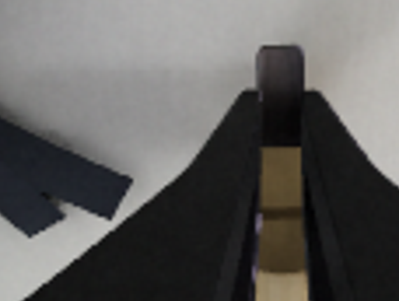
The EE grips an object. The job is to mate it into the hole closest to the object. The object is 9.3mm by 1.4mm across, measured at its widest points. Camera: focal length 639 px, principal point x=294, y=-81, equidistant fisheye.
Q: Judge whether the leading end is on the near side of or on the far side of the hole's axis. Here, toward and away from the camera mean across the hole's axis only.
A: near side
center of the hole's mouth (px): x=283, y=213
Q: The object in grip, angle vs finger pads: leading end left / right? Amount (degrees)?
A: right, 1.3°
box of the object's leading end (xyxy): [255, 144, 305, 147]
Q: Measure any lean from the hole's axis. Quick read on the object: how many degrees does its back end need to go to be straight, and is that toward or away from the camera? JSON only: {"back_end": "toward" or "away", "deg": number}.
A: {"back_end": "toward", "deg": 12.4}
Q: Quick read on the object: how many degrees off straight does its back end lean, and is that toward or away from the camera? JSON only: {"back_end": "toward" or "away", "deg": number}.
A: {"back_end": "away", "deg": 12.4}
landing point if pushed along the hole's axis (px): x=283, y=223
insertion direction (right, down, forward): [0.01, 0.94, 0.35]
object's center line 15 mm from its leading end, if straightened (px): x=279, y=81
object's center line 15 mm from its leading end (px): x=279, y=72
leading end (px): x=281, y=146
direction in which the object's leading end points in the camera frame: [0.01, 0.99, 0.14]
